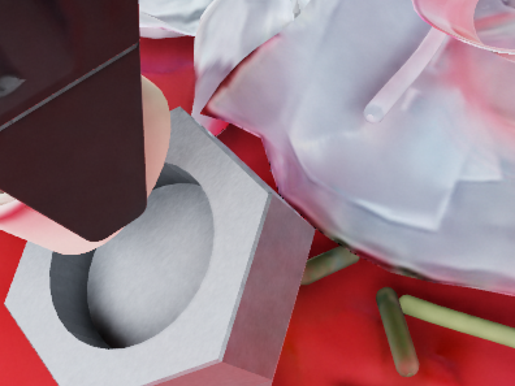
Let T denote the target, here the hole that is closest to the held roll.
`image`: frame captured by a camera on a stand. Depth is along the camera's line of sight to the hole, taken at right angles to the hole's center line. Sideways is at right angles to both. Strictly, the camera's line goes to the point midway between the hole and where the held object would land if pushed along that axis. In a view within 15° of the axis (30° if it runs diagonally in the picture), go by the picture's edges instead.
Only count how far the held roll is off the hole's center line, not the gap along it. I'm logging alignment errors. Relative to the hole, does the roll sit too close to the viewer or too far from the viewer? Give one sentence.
It sits too far from the viewer.

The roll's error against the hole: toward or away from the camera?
Away

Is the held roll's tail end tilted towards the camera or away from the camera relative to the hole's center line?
Away

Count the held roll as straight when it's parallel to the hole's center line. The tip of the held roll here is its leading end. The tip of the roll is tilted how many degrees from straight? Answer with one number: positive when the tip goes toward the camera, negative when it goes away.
+8°

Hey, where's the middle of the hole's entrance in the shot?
[128, 251]

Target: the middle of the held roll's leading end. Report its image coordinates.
[101, 165]

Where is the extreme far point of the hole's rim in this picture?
[67, 214]

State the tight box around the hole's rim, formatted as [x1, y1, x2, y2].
[49, 160, 214, 349]

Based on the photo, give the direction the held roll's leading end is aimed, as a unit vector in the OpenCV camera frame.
[0.52, 0.31, 0.79]

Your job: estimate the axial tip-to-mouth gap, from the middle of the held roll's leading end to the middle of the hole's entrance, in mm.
6.5

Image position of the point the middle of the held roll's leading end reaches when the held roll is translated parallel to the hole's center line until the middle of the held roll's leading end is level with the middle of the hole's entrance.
[122, 179]

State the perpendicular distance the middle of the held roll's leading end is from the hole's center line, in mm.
15.8
